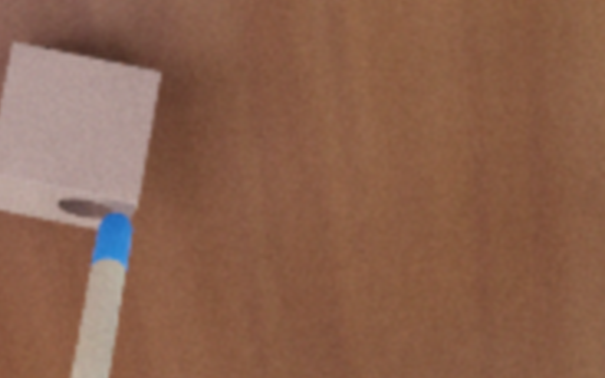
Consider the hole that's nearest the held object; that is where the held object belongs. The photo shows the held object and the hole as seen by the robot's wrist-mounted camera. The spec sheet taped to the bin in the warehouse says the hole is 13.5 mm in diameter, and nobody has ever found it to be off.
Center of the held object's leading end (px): (116, 221)
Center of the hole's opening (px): (85, 209)
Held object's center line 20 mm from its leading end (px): (105, 288)
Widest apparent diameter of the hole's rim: 58 px
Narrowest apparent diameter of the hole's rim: 17 px
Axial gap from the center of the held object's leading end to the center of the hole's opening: 1.5 mm
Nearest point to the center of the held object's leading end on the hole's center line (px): (84, 214)
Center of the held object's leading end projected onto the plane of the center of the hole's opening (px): (117, 215)
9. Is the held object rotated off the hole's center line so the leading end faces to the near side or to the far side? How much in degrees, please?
24.3° to the far side
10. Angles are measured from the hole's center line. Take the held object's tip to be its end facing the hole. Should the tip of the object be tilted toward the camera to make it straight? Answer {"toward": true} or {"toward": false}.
{"toward": true}
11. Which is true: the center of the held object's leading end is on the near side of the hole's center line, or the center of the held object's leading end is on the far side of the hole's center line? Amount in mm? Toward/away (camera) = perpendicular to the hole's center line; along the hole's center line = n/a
Unclear from this view: probably between 3.0 mm to the near side and 8.0 mm to the far side. A closer look or another angle would help.
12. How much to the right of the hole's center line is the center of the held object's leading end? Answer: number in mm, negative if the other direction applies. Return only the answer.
+7.7
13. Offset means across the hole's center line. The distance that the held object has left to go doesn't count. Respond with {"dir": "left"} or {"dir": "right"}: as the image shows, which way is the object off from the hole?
{"dir": "right"}
